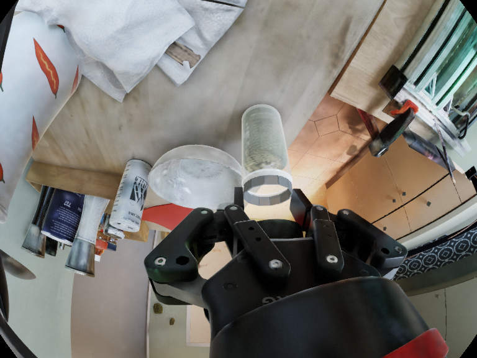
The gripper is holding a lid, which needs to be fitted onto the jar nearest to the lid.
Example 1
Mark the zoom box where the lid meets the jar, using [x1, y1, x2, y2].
[210, 170, 310, 270]
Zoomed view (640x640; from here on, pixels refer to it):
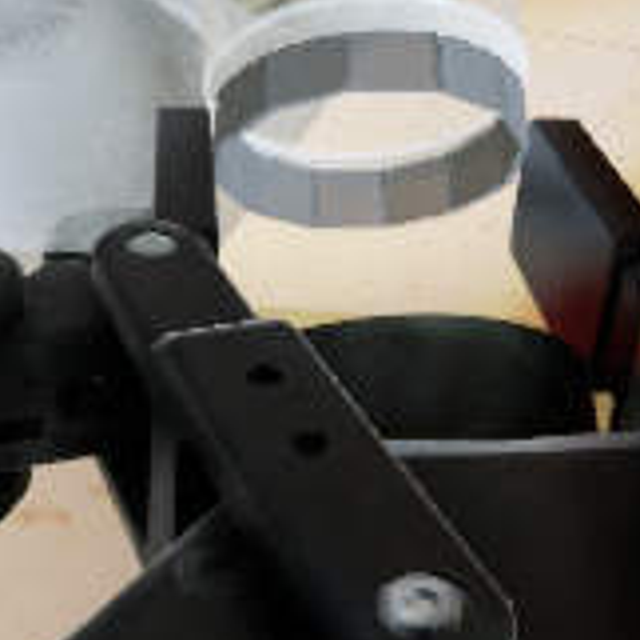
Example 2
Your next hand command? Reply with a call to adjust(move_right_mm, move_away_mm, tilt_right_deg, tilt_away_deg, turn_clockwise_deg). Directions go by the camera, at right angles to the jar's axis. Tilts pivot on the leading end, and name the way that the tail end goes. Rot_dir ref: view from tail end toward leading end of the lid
adjust(0.1, 6.4, -1, 7, 0)
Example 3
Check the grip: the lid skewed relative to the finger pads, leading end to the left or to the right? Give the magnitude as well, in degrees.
Unclear from this view: somewhere between 12° left and 18° right. A closer look or another angle would help.
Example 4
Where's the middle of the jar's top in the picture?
(371, 165)
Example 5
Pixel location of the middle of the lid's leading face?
(386, 407)
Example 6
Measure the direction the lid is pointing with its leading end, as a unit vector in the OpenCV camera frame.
[0.01, -0.77, 0.63]
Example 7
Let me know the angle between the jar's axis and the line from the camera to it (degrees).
63°
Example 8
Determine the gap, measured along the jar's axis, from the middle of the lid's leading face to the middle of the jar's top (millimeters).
36.3 mm
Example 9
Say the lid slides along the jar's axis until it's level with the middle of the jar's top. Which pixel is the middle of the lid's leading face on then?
(369, 144)
